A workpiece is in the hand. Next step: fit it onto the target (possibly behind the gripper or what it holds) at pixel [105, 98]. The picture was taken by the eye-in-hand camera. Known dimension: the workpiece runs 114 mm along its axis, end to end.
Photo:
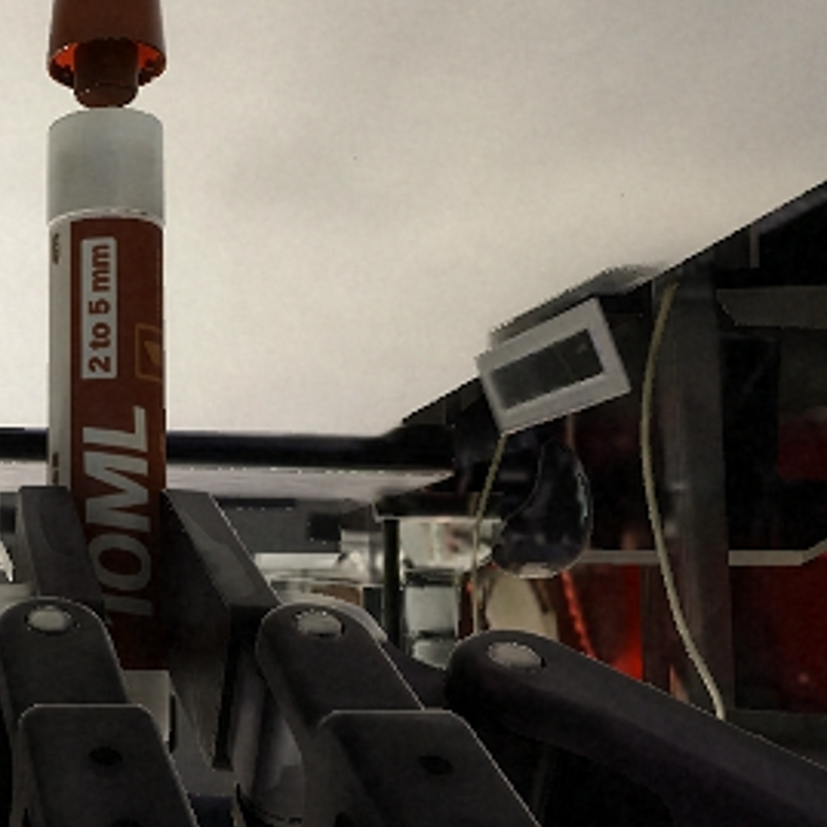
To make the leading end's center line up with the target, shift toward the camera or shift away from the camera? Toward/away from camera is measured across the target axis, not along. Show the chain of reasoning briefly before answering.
Leading end at (105, 130), target at (105, 98)
Gap along the axis ≈ 6.8 mm
Pushed straight on, it lands at (105, 89)
Its miss has a component of 9.4 px toward the camera
Scale that way ≈ 2.81 px/mm
Offset = 9.4 / 2.81 = 3.3 mm
Answer: away
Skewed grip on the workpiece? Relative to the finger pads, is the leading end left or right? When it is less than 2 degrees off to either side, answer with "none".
none
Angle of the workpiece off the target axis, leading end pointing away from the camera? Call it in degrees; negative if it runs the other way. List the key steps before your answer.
If it were straight, the workpiece would be seen about 66° from end-on
It's seen about 67° from end-on
Its back end leans 67 - 66 = 1° away from the camera, so its leading end points toward the camera
Answer: -1
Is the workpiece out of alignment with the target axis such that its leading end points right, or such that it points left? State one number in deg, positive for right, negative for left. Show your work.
Leading end at (105, 130)
50 mm back along its center line: (106, 450)
If it were straight, that would be at (103, 449)
The difference has a component of 2.6 px right
At about 6.86 px/mm, that's 2.6 / 6.86 = 0.4 mm
Its back end leans asin(0.4 / 50) = 0° that way
Answer: 0
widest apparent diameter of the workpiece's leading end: 116 px
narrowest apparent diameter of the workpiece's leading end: 46 px
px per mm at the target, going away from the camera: 2.8
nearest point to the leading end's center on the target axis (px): (105, 138)
